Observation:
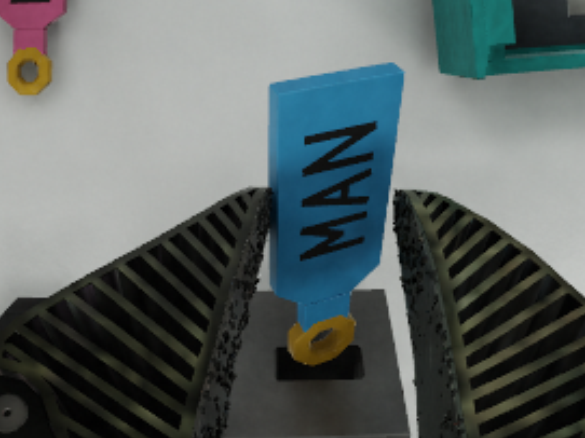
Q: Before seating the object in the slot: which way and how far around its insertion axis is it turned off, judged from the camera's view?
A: counterclockwise 22°
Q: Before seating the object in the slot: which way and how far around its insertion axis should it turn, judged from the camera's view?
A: clockwise 22°
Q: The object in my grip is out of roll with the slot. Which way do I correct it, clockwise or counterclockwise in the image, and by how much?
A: Clockwise, by 22°.
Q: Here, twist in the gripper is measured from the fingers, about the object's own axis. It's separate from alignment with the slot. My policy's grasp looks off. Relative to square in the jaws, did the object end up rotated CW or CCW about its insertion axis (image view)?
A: CCW
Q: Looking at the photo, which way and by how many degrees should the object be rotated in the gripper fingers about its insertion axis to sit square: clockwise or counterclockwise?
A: clockwise, 28°
